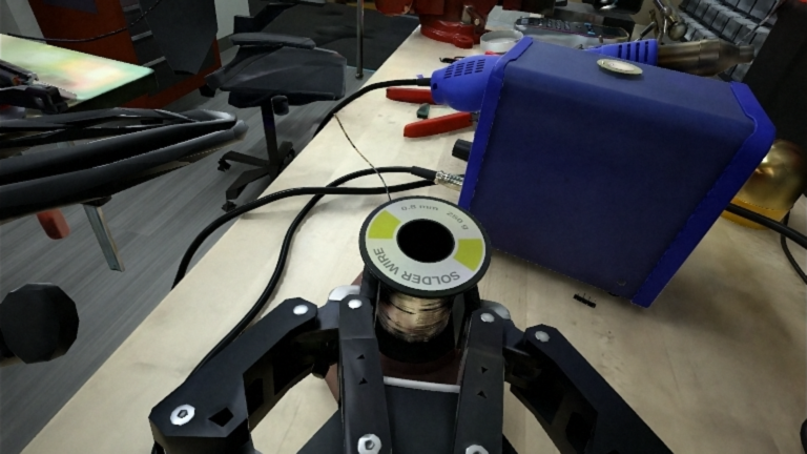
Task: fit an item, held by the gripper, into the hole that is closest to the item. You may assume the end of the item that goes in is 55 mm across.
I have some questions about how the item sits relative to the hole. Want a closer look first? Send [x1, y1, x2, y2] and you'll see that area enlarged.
[270, 60, 600, 390]
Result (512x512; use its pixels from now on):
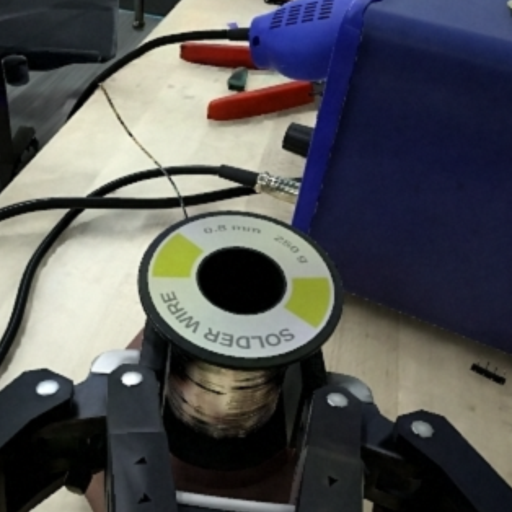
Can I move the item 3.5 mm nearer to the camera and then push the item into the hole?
No. Tilt the item's top 6° further from the camera, pivoting on its leading end. Then make that move, and slide it straight in.
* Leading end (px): x=220, y=391
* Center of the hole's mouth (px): x=217, y=409
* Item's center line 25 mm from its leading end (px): x=229, y=345
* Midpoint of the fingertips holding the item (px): x=230, y=328
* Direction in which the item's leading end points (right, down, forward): [-0.09, 0.69, 0.72]
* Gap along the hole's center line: 4.8 mm
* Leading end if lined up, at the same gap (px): x=219, y=399
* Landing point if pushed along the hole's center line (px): x=219, y=400
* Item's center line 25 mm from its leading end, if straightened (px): x=230, y=339
